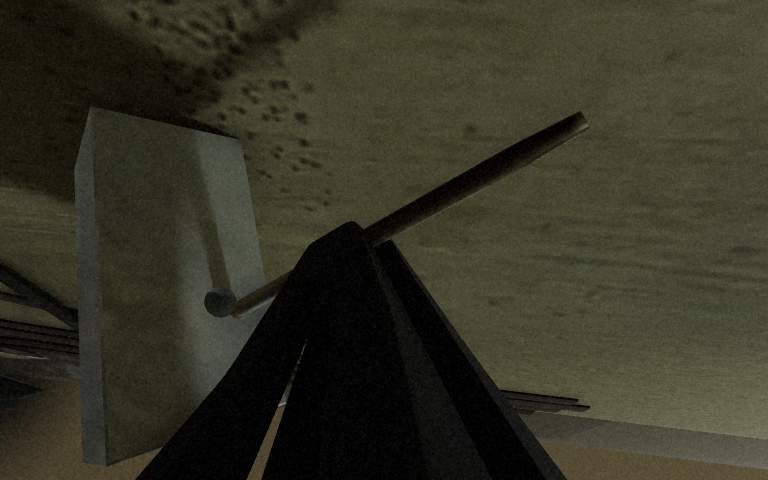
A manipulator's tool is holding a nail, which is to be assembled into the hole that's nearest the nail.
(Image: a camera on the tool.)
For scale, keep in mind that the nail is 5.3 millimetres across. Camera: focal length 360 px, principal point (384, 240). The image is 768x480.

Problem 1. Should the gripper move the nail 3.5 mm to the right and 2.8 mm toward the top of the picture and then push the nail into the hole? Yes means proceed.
No. That move goes the wrong way. Tilt the nail's rear end 11.0 degrees to the left and 8.8 degrees toward the bottom of the picture, pivoting on its leading end. Move the nail 3.5 mm to the left and 2.8 mm toward the top of the picture. Then push it straight in.
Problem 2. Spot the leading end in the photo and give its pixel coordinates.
(235, 311)
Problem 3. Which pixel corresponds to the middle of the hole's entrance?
(221, 301)
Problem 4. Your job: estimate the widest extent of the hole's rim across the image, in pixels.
33
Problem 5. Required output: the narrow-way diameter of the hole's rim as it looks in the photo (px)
31
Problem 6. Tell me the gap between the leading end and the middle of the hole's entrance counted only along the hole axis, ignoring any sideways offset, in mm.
3.1
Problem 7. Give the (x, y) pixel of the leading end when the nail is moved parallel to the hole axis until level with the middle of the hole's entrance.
(230, 313)
